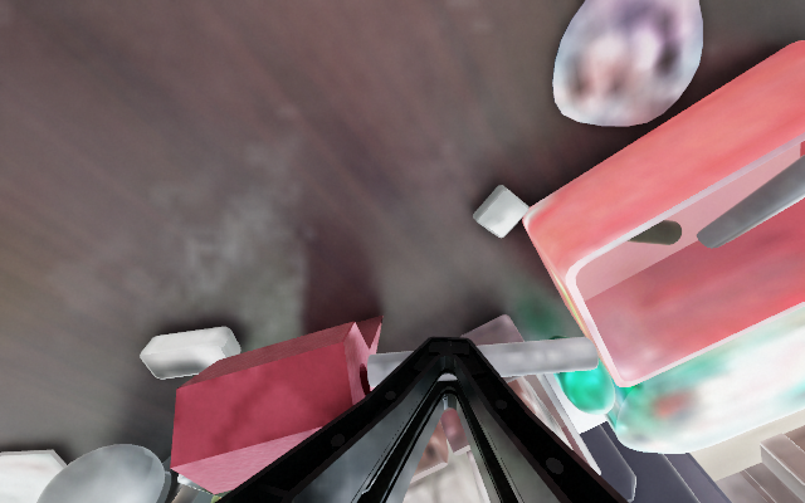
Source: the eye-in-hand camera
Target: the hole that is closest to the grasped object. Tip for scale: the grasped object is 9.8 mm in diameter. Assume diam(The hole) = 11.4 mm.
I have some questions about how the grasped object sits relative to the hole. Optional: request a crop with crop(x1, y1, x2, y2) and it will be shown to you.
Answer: crop(310, 320, 440, 450)
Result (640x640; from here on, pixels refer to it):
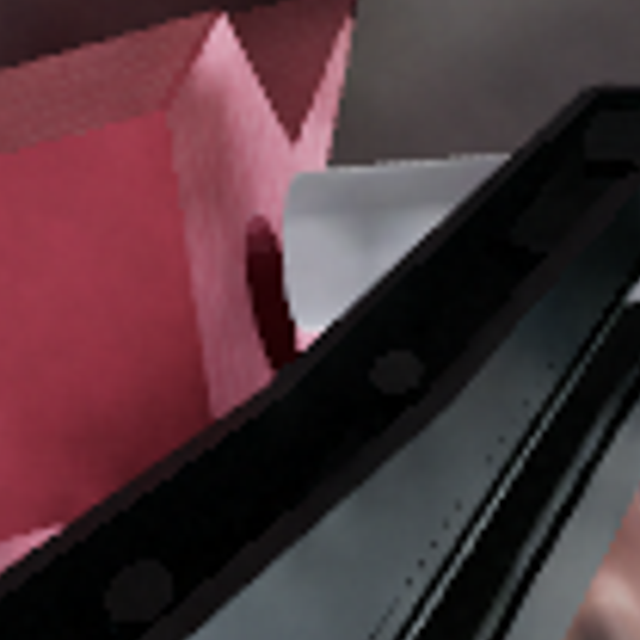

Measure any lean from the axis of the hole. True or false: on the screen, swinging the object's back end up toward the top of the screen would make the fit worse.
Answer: False

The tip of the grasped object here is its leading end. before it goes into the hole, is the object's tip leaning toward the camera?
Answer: yes

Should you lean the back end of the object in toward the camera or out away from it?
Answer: toward

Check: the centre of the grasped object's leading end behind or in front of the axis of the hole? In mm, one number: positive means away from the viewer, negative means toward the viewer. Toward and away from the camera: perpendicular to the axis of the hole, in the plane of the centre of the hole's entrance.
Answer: -3

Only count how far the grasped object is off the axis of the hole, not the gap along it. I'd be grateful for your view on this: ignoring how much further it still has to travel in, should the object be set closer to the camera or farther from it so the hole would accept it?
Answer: farther

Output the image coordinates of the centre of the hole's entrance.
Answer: x=272, y=297

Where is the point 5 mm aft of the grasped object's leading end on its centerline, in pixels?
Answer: x=368, y=244

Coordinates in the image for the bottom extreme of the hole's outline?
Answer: x=290, y=388

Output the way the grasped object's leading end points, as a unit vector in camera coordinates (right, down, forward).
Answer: [-1.00, 0.09, 0.03]

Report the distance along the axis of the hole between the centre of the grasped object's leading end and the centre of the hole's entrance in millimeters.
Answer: 3 mm

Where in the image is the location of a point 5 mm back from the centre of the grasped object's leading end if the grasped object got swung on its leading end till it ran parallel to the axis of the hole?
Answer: x=365, y=230

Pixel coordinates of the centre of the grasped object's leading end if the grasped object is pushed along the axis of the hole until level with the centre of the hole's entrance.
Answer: x=252, y=262

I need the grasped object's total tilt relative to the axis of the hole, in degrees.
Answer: 11.1°
